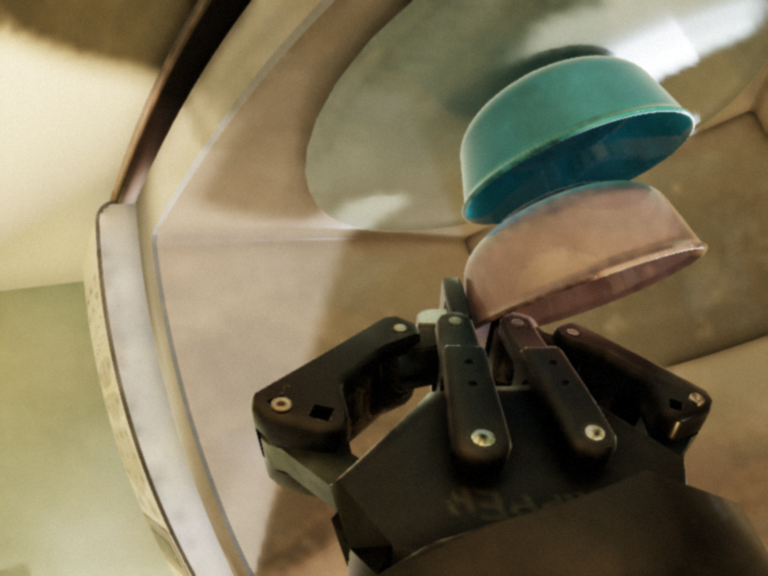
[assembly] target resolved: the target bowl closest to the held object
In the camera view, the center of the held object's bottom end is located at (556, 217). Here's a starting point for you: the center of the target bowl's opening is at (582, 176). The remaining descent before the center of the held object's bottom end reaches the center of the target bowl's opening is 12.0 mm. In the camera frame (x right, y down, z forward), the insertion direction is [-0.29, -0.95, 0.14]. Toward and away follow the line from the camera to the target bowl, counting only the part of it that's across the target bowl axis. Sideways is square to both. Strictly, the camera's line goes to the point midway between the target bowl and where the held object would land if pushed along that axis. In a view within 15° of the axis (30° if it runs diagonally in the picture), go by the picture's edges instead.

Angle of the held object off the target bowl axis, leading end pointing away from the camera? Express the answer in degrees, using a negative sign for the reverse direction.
8.6
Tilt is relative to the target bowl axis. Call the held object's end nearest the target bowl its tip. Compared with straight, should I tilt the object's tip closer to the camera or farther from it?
Closer to the camera.
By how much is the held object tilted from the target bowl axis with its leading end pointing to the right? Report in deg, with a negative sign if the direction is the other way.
-1.3
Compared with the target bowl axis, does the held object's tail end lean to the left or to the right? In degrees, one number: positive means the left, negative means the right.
-1.3
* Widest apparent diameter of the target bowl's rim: 242 px
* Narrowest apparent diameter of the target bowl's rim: 64 px
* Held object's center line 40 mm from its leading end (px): (587, 299)
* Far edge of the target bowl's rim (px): (586, 198)
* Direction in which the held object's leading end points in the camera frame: [-0.23, -0.93, 0.27]
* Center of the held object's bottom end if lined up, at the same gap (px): (592, 200)
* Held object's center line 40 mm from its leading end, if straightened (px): (586, 300)
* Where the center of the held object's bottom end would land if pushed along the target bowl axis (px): (547, 193)
